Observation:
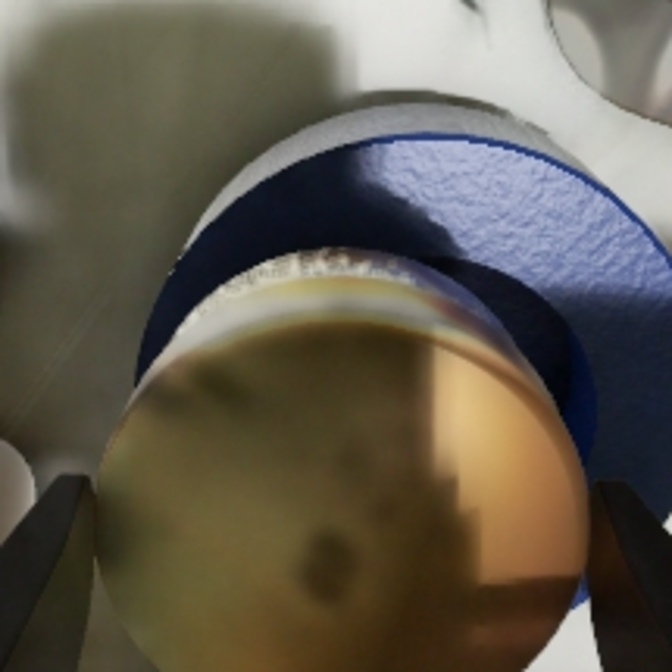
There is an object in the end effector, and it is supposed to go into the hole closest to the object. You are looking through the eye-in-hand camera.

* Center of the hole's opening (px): (417, 428)
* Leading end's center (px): (340, 437)
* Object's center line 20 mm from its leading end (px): (340, 489)
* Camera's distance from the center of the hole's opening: 20.2 cm
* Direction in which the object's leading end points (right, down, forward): [0.02, -0.43, 0.90]
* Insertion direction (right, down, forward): [0.03, -0.46, 0.89]
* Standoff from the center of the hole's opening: 24.8 mm
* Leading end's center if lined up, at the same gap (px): (425, 488)
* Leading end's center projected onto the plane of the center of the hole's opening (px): (342, 382)

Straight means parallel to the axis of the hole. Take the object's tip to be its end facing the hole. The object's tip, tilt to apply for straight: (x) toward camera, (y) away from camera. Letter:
x

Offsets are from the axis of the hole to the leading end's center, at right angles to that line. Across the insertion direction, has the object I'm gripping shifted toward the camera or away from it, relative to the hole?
It has shifted toward the camera.

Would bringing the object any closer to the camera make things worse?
Yes

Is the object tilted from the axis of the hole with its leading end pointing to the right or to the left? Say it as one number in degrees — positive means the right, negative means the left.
0
